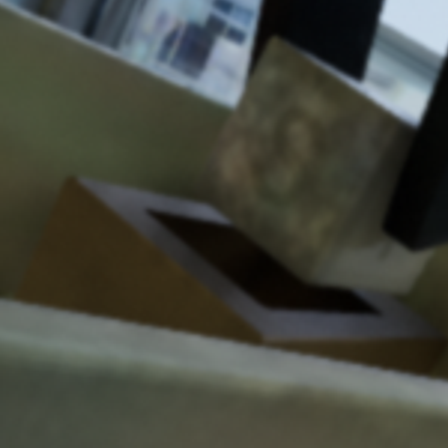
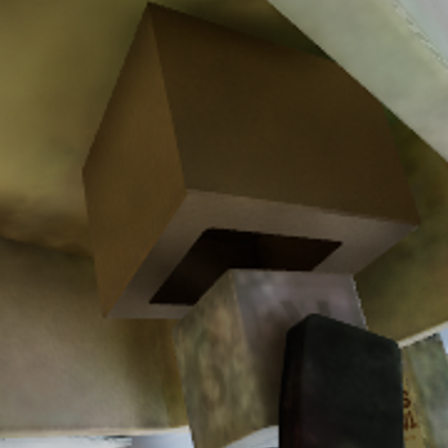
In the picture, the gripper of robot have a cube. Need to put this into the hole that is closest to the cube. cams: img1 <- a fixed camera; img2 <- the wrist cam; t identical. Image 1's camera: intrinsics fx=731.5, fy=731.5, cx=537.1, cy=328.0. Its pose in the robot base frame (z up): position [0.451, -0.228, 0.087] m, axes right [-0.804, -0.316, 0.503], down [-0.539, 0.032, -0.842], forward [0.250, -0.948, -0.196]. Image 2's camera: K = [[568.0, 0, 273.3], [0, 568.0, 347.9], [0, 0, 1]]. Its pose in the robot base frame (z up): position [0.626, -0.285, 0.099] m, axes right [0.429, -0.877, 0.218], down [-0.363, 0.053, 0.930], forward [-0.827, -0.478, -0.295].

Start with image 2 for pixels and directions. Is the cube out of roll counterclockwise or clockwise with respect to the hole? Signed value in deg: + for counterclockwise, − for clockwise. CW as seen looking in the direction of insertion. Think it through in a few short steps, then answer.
Across its leading end, its midline runs from [195, 300] to [313, 300]
Matched to the hole, that would run from [195, 299] to [313, 301]
So it's rolled about 1° counterclockwise
Final answer: 1
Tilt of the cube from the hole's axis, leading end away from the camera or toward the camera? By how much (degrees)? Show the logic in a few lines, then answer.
If it were straight, the cube would be seen about 68° from end-on
It's seen about 69° from end-on
Its back end leans 69 - 68 = 1° away from the camera, so its leading end points toward the camera
Final answer: toward, 1°
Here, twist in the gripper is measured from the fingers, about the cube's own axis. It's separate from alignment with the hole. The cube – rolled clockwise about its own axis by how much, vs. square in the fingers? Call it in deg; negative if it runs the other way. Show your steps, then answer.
Across its leading end, its midline runs from [195, 300] to [313, 300]
Square in the fingers, that would run from [195, 300] to [313, 301]
So it's rolled about 0°
Final answer: 0
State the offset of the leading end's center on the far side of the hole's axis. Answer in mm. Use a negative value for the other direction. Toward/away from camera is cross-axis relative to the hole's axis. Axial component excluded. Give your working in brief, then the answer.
Image 2: leading end at [258, 300], hole at [243, 274]
Image 1: leading end at [305, 248], hole at [272, 265]
Let g be the gap along the axis, d the offset away from image 2's camera, and s the offset to the right in image 2
s ≈ 1.9 mm
In image 2 it looks 6.3 mm out along the axis: 0.91 g + 0.42 d = 6.3
In image 1 it looks 3.8 mm across the axis (right is positive): 0.99 d + 0.1 s = 3.8
Solving: g = 5.2 mm, d = 3.6 mm
Final answer: 3.6
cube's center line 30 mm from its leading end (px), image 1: [385, 103]
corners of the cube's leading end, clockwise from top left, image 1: [188, 191], [305, 219], [407, 298], [306, 286]
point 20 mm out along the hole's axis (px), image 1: [321, 167]
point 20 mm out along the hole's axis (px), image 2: [263, 361]
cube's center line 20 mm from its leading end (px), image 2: [279, 388]
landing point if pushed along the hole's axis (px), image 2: [253, 278]
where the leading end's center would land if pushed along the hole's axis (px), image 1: [293, 273]
